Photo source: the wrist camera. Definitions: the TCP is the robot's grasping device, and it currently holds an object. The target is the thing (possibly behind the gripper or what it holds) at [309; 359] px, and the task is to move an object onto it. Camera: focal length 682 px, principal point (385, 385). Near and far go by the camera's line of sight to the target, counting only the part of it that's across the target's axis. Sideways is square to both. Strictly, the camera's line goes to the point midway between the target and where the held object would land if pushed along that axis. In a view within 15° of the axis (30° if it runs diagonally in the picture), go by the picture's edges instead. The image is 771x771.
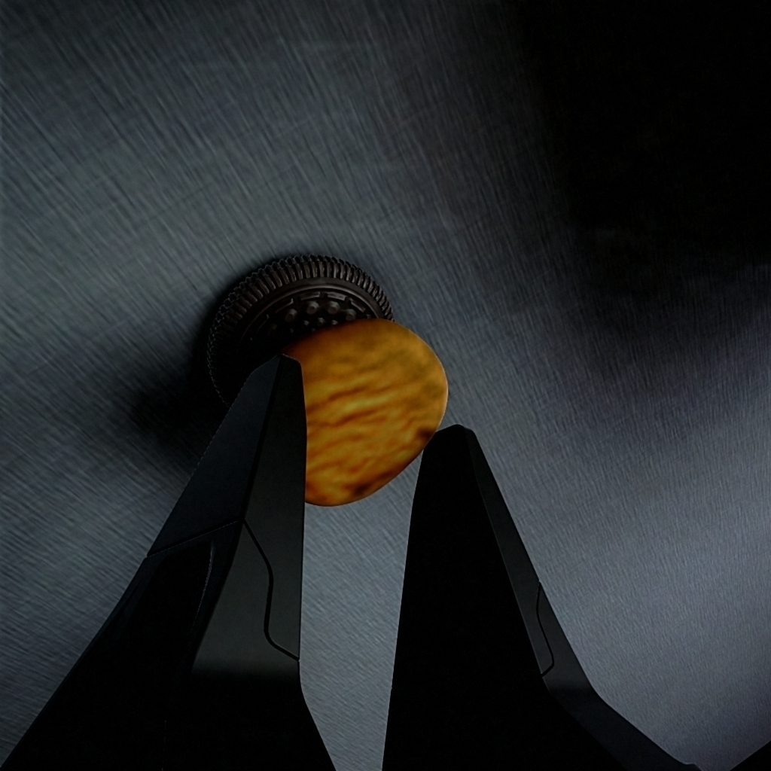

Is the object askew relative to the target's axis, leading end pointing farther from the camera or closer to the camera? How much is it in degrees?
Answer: 0°
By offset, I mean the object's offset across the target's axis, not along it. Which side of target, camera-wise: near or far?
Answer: Far.
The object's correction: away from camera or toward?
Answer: Toward the camera.
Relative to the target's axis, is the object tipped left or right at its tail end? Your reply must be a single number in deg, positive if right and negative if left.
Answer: 1
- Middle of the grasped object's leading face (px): (342, 409)
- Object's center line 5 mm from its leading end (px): (352, 422)
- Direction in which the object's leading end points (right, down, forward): [-0.42, -0.52, 0.75]
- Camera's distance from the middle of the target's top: 15.3 cm
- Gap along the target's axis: 17 mm
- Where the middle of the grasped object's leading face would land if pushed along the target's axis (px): (315, 366)
